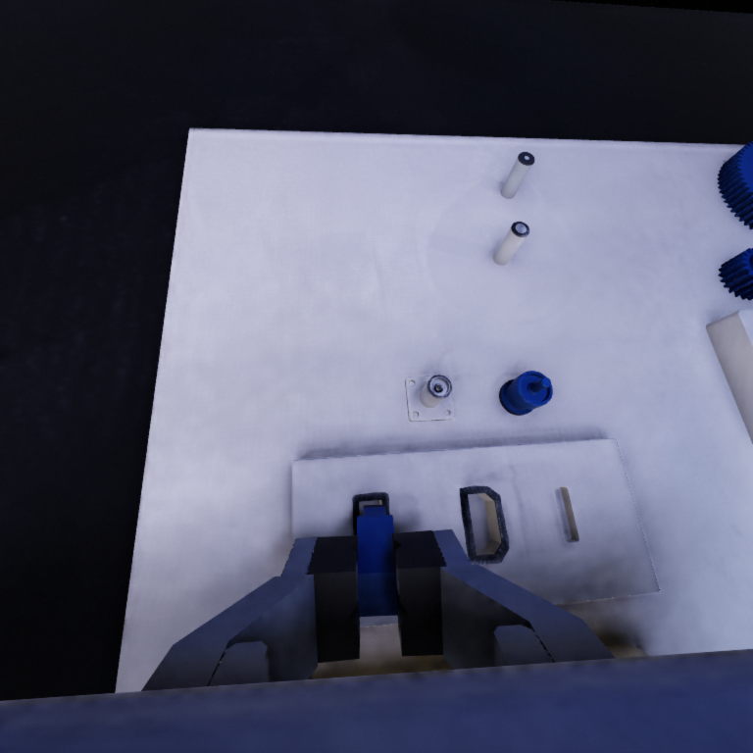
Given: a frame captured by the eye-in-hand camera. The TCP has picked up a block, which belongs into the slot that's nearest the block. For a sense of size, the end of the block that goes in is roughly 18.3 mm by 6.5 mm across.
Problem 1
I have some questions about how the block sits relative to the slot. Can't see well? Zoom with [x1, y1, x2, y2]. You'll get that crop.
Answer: [280, 480, 460, 660]
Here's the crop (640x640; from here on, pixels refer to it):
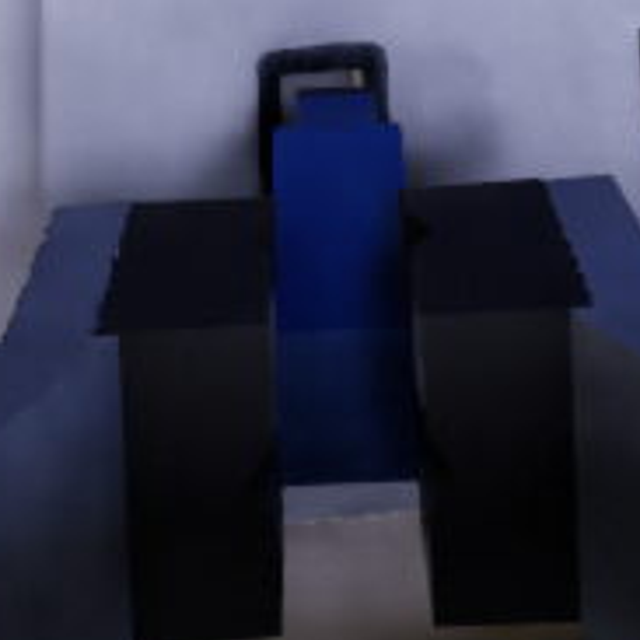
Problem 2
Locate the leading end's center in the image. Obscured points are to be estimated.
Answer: [337, 196]
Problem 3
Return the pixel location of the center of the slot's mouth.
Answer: [328, 188]
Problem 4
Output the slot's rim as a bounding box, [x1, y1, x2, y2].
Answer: [278, 67, 381, 315]
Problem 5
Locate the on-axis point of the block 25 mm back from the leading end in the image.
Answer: [345, 391]
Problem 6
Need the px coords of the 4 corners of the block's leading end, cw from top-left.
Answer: [295, 88], [373, 86], [379, 303], [301, 306]
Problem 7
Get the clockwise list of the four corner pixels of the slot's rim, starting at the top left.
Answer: [278, 74], [363, 67], [381, 306], [291, 315]
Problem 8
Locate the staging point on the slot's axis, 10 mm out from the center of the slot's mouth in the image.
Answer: [337, 204]
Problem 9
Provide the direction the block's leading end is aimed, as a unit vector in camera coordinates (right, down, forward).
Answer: [-0.02, -0.02, 1.00]
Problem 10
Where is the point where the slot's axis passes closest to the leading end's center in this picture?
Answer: [334, 198]
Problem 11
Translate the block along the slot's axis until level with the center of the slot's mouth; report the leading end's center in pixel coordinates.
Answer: [331, 186]
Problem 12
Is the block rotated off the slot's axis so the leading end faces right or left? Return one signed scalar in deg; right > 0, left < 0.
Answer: 3
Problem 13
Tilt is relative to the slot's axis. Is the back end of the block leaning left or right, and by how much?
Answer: Left, 3°
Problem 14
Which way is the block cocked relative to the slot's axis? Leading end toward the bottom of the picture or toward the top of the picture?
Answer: Up
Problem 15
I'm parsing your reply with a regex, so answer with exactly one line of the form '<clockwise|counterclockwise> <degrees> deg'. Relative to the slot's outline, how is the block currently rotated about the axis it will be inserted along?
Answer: clockwise 2 deg
